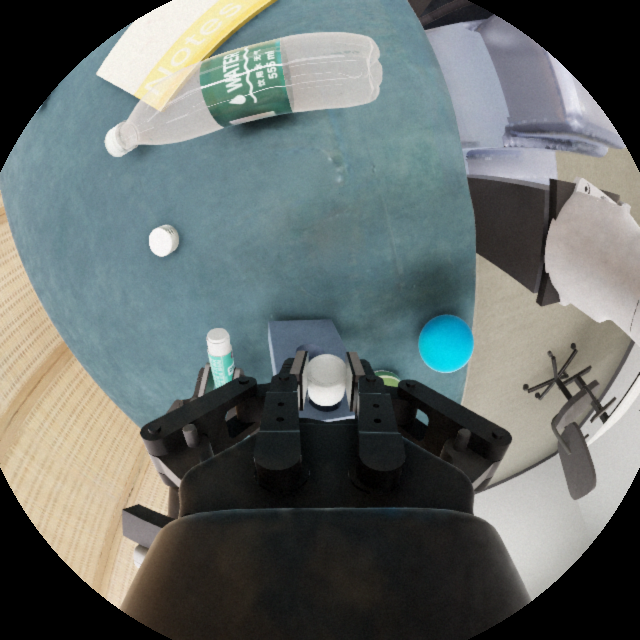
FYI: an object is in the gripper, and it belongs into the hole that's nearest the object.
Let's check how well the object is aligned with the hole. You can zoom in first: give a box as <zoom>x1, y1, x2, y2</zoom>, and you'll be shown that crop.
<zoom>270, 340, 370, 440</zoom>
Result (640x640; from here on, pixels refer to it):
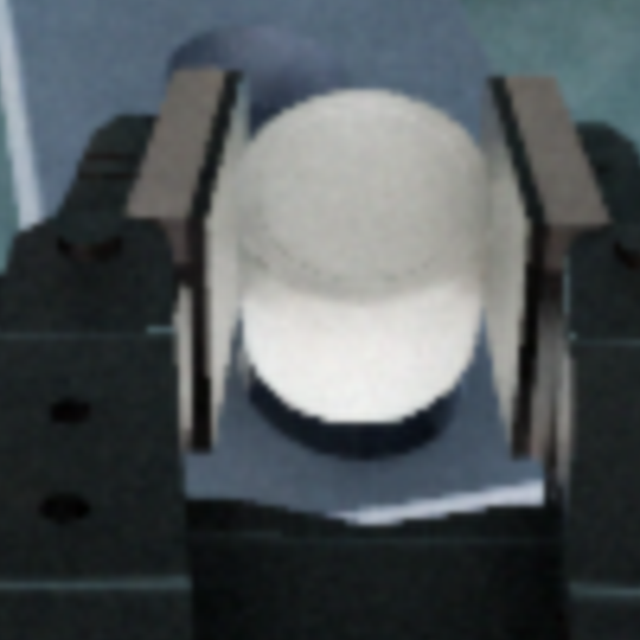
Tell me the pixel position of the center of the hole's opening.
(353, 368)
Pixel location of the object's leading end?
(360, 320)
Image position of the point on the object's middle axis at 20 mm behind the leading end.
(362, 218)
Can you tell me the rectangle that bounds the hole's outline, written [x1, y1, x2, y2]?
[239, 284, 464, 460]
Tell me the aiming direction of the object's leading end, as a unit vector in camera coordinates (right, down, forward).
[0.01, 0.72, 0.69]
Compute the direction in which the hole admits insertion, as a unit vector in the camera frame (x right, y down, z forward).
[-0.13, 0.83, 0.54]
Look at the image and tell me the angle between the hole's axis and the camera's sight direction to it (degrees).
40°
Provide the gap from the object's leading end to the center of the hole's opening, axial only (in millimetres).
12.5 mm
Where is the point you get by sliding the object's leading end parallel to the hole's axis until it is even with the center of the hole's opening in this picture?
(343, 390)
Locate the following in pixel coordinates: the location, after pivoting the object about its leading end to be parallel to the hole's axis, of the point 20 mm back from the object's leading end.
(389, 189)
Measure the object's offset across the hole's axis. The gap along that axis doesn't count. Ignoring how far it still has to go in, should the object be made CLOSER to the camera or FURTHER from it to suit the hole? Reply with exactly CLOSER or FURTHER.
FURTHER
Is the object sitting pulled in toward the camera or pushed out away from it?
Pulled in toward the camera, 3.4 mm.
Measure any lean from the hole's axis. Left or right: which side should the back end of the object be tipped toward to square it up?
Right
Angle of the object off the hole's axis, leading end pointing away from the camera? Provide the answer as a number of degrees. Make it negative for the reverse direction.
12
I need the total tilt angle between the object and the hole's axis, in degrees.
14°
